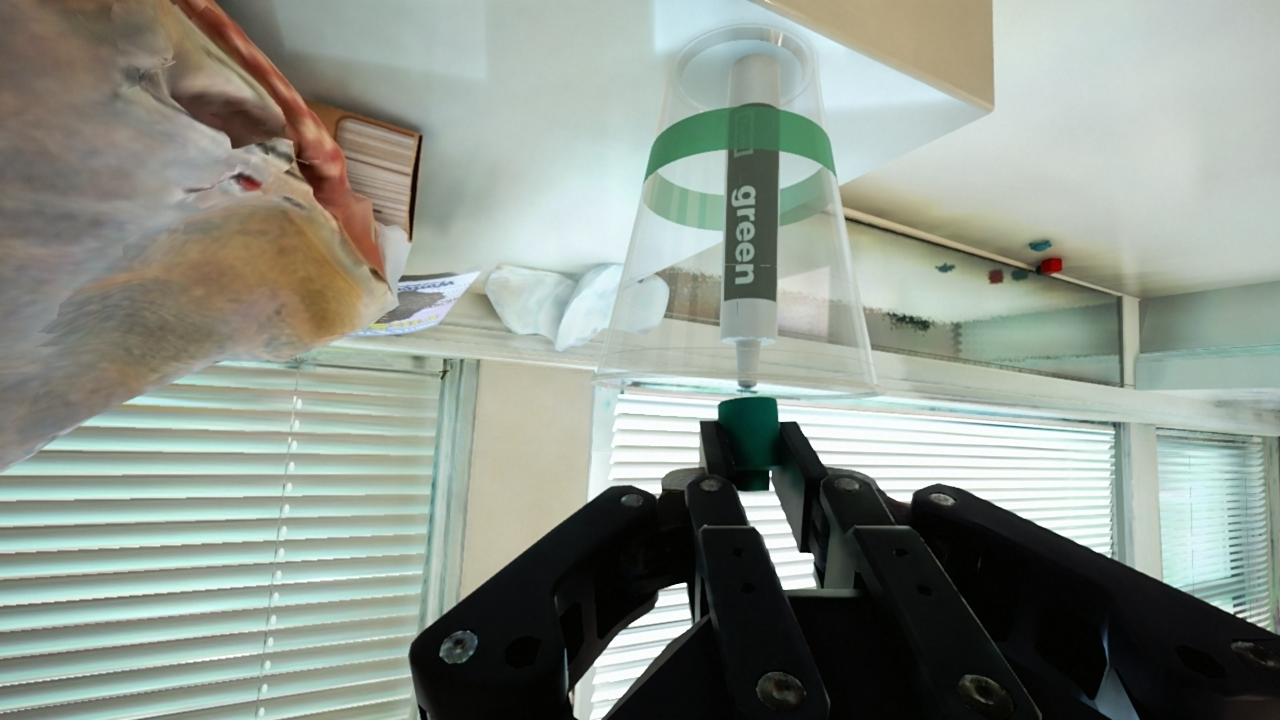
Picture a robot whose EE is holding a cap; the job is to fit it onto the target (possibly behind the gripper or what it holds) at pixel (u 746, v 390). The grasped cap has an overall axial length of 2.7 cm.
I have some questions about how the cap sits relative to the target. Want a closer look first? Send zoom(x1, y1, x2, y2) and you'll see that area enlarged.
zoom(690, 370, 840, 520)
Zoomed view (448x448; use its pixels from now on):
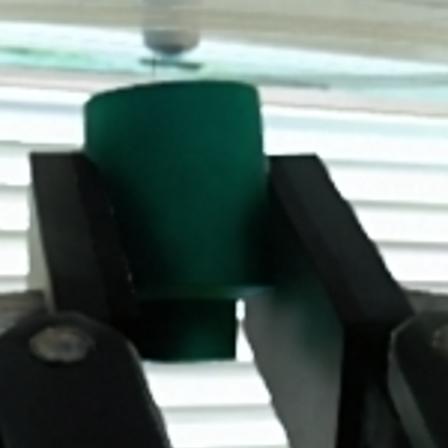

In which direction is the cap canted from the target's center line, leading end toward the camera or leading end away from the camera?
away

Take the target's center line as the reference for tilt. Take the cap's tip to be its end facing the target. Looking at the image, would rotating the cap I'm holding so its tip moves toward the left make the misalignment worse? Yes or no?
Yes

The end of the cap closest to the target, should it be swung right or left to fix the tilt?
It should be swung right.

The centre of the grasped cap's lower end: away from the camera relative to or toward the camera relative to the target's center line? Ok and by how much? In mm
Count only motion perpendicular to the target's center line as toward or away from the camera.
Can't tell exactly from this view: somewhere between 6 mm toward and 14 mm away. I'd look again from closer, or from another side.
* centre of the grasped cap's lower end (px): (169, 93)
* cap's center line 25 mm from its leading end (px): (183, 339)
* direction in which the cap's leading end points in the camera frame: [0.00, -0.96, 0.27]
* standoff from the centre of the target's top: 4 mm
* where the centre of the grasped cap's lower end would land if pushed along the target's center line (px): (170, 58)
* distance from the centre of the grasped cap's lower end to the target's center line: 2 mm
